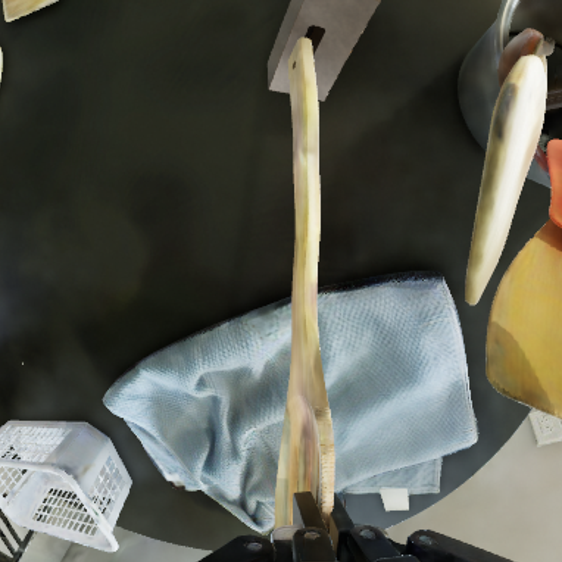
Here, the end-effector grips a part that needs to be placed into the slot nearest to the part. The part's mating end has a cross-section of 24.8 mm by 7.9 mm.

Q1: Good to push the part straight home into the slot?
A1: No. Swing the part's rear end 3 deg right and 9 deg toward the camera, pivoting on its leading end. Move the part 7.4 mm right and 4.6 mm away from the camera. Then slide it straight in.
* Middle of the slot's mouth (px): (311, 42)
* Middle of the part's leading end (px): (299, 49)
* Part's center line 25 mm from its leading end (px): (300, 74)
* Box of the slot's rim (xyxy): [296, 24, 326, 59]
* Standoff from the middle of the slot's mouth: 16.4 mm
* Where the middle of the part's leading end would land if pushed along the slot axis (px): (297, 37)
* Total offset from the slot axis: 8.8 mm
